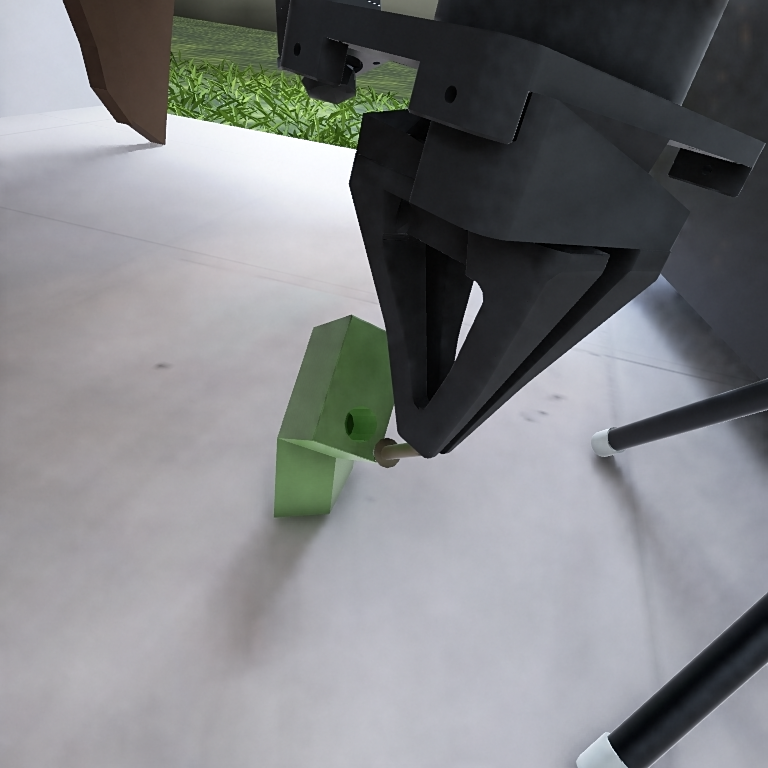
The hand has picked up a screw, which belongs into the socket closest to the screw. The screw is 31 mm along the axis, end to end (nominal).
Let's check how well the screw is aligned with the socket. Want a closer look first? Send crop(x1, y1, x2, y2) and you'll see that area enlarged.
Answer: crop(310, 380, 490, 560)
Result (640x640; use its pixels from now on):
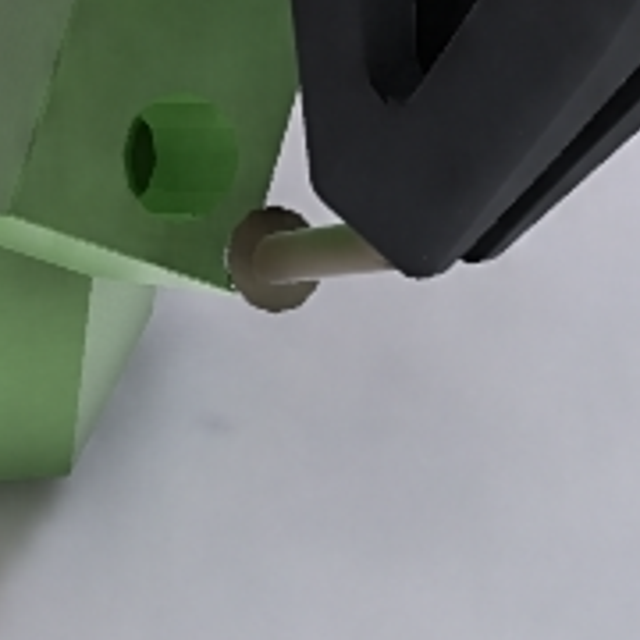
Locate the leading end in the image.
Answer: (262, 260)
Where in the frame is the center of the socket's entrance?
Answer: (181, 157)
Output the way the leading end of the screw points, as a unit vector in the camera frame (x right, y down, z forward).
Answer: [-0.44, 0.16, 0.88]
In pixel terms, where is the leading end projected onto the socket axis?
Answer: (243, 158)
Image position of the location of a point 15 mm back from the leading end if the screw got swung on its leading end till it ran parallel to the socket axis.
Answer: (345, 269)
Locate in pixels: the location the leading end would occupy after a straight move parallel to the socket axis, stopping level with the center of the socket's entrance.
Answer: (198, 254)
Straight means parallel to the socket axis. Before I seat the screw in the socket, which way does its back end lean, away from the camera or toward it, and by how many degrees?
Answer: Toward the camera, by 4.6 degrees.
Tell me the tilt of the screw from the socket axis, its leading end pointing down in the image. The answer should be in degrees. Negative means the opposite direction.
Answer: 6.1
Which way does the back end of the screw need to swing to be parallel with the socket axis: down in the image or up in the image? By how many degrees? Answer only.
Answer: 6.1° down
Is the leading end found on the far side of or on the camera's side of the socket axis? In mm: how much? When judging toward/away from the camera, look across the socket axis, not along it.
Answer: 2.7 mm to the far side
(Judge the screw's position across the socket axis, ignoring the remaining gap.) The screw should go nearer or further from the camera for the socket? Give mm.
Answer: Nearer, 2.7 mm.
